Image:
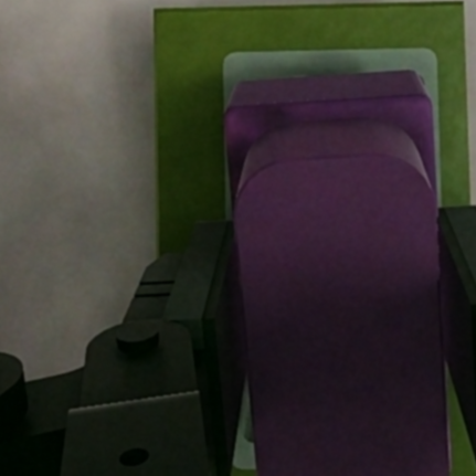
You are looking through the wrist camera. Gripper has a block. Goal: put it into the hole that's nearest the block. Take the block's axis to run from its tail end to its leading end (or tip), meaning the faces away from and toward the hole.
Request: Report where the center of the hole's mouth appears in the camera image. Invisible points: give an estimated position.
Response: (334, 256)
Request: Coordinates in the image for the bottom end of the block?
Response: (338, 253)
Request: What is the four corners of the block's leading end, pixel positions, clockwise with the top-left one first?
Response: (232, 81), (419, 68), (438, 416), (263, 423)
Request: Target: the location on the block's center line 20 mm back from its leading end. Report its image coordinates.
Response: (341, 305)
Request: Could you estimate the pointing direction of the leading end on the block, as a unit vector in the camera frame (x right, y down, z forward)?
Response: [0.06, -0.19, 0.98]
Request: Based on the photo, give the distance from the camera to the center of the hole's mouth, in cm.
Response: 18.1 cm
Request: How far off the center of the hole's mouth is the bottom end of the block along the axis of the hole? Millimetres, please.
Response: Hard to tell from nearly end-on: roughly 3 to 22 mm. A look from the side would settle it.
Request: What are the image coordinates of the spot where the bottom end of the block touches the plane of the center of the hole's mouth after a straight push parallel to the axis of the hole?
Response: (336, 244)
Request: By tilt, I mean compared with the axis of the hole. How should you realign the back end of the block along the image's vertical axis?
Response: Tilt it up
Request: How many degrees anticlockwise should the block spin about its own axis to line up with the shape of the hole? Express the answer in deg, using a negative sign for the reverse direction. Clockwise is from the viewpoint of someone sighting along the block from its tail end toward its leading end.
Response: -3
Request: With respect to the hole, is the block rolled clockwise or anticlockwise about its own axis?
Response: Anticlockwise
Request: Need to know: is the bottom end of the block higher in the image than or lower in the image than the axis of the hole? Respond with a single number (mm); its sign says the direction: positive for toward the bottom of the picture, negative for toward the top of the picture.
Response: -2
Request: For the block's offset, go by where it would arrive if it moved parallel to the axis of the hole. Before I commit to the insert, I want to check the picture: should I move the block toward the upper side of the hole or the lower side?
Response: Move it toward the lower side in the picture.
